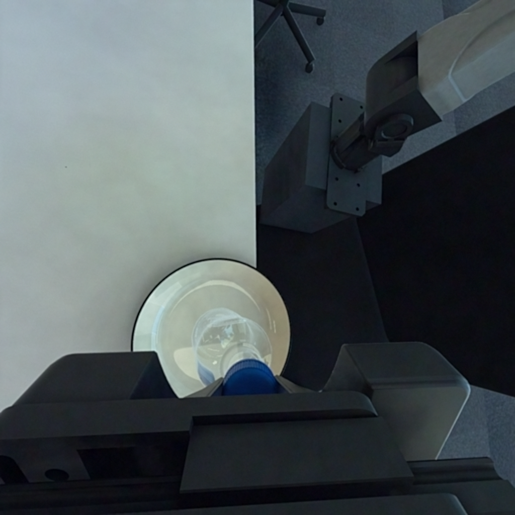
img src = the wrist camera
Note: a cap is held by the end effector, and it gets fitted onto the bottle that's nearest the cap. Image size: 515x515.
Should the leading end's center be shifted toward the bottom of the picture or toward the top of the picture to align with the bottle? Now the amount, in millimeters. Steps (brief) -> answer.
Leading end at [249, 385], bottle at [247, 373]
Gap along the axis ≈ 14.2 mm
Pushed straight on, it lands at [243, 377]
Its miss has a component of 3.2 px toward the bottom of the picture
Scale that way ≈ 1.59 px/mm
Offset = 3.2 / 1.59 = 2.0 mm
Answer: up, 2.0 mm

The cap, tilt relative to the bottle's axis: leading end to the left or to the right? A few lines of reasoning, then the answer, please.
Leading end at [249, 385]
10 mm back along its center line: [249, 393]
If it were straight, that would be at [254, 392]
The difference has a component of 4.2 px to the left
At about 1.73 px/mm, that's 4.2 / 1.73 = 2.4 mm
Its rear end leans asin(2.4 / 10) = 14° that way, so its leading end points to the right
Answer: right
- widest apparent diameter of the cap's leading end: 56 px
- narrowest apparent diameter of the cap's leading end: 53 px
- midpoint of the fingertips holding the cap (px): [247, 382]
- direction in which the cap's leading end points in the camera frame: [-0.05, 0.12, 0.99]
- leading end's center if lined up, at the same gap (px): [253, 381]
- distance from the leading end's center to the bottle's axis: 3.4 mm
